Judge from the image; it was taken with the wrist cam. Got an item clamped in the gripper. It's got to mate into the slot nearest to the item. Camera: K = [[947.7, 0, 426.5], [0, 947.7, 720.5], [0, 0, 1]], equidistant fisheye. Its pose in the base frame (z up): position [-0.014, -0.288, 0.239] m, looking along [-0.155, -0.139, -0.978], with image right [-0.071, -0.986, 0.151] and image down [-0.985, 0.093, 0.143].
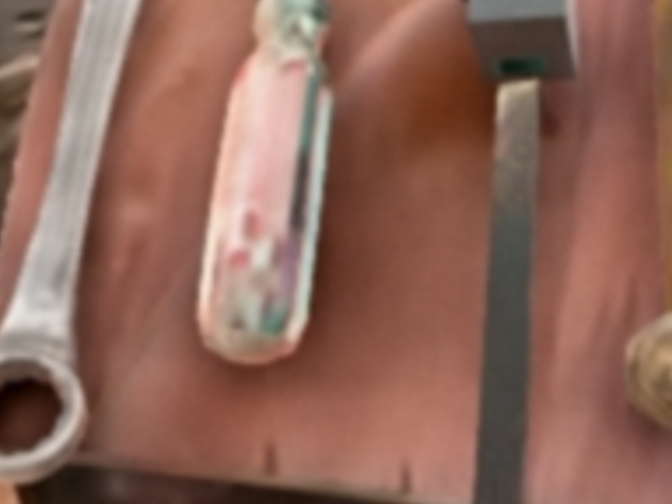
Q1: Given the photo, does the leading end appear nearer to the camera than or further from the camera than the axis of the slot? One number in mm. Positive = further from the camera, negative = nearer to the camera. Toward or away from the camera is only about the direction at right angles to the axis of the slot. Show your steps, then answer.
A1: Leading end at (518, 82), slot at (520, 65)
Gap along the axis ≈ 7.6 mm
Pushed straight in, it lands at (519, 61)
Its miss has a component of 4.7 px nearer to the camera
Scale that way ≈ 3.09 px/mm
Offset = 4.7 / 3.09 = 1.5 mm
Final answer: -1.5

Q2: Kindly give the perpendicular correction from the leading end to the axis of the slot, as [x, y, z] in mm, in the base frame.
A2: [-0.5, -0.5, -1.4]

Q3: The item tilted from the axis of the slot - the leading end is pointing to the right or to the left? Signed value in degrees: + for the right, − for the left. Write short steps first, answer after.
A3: Leading end at (518, 82)
50 mm back along its center line: (511, 257)
If it were straight, that would be at (511, 254)
The difference has a component of 0.0 px to the right
At about 5.22 px/mm, that's 0.0 / 5.22 = 0.0 mm
Its tail end leans asin(0.0 / 50) = 0° that way
Final answer: 0

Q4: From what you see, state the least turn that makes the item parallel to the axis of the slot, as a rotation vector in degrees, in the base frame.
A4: [0, 1, 0]

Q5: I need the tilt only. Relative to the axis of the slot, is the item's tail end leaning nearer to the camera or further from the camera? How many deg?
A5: 1° further

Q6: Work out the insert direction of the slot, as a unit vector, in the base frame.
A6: [0.95, -0.19, -0.27]

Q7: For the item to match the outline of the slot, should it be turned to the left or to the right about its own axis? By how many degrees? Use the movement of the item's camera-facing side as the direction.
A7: Can't tell exactly from this view: probably between 2° left and 30° right. I'd look again from closer, or from another side.

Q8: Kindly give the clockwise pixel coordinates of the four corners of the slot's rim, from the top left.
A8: (497, 61), (541, 58), (543, 70), (500, 73)

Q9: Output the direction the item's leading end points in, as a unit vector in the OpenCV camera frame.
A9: [0.07, -0.99, 0.12]
